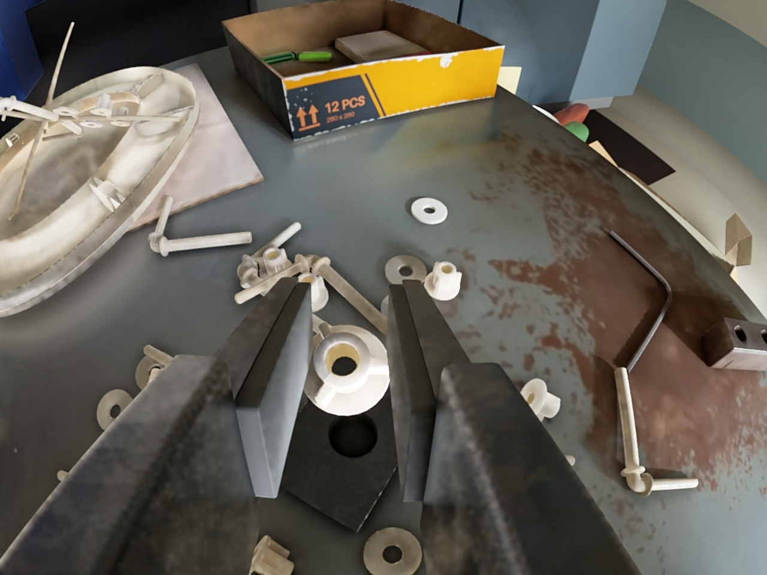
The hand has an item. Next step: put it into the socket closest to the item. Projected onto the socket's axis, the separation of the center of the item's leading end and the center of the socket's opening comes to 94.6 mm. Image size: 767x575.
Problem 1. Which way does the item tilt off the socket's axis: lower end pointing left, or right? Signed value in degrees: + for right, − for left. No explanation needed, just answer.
-1
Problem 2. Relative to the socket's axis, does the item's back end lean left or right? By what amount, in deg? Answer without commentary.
Right, 1°
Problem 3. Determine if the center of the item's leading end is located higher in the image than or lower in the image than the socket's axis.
Lower
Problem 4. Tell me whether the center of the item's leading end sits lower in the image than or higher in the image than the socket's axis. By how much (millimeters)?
Lower, 7.6 mm
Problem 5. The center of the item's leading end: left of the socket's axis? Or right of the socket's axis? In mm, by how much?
Right, 0.3 mm
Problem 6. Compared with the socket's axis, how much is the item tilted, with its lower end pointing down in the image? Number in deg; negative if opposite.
-17
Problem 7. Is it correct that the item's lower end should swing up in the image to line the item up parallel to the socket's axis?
No
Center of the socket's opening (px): (352, 433)
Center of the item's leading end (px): (344, 370)
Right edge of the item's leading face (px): (390, 371)
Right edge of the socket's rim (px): (377, 434)
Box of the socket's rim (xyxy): [327, 410, 377, 457]
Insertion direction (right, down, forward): [-0.05, 0.60, 0.80]
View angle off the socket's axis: 15°
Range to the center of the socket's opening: 19.4 cm
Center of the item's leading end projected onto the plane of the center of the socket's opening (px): (352, 448)
